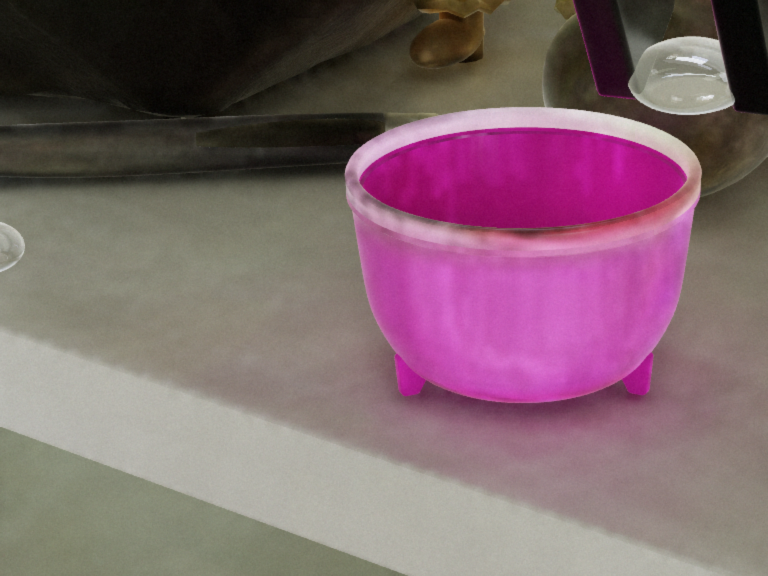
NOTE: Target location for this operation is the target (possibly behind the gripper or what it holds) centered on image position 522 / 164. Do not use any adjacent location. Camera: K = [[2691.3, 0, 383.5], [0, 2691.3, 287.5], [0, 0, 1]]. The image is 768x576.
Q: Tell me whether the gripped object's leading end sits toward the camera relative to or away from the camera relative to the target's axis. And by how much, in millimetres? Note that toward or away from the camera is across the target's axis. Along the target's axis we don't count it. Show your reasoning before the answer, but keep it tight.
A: Lower end at [690, 94], target at [522, 164]
Gap along the axis ≈ 14.8 mm
Pushed straight in, it lands at [688, 182]
Its miss has a component of 16.9 px toward the camera
Scale that way ≈ 2.2 px/mm
Offset = 16.9 / 2.2 = 7.7 mm
Answer: toward, 7.7 mm
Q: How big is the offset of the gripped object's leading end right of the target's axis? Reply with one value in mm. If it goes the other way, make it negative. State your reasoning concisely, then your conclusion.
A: Lower end at [690, 94], target at [522, 164]
Gap along the axis ≈ 14.8 mm
Pushed straight in, it lands at [688, 182]
Its miss has a component of 166.0 px right
Scale that way ≈ 6.21 px/mm
Offset = 166.0 / 6.21 = 26.7 mm
Answer: 26.7
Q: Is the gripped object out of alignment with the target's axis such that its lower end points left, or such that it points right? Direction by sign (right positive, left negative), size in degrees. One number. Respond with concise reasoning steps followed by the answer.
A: Lower end at [690, 94]
10 mm back along its center line: [689, 36]
If it were straight, that would be at [691, 33]
The difference has a component of 2.3 px left
At about 6.45 px/mm, that's 2.3 / 6.45 = 0.4 mm
Its top leans asin(0.4 / 10) = 2° that way, so its lower end points right
Answer: 2
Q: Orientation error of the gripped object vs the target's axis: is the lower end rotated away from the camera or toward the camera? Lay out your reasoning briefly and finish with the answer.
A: If it were straight, the gripped object would be seen about 71° from end-on
It's seen about 64° from end-on
Its top leans 71 - 64 = 7° toward the camera, so its lower end points away from the camera
Answer: away
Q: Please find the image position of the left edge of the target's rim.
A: [357, 164]
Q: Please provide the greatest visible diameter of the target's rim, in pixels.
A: 331 px
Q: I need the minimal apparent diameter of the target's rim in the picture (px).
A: 117 px
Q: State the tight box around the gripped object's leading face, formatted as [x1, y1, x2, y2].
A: [631, 69, 749, 120]
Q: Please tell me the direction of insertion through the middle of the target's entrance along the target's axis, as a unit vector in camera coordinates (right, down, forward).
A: [0.03, 0.92, 0.39]
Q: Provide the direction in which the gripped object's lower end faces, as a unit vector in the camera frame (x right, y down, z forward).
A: [0.07, 0.87, 0.49]
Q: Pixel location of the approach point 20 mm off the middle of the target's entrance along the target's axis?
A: [521, 47]
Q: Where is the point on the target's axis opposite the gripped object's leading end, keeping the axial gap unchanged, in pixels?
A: [522, 78]
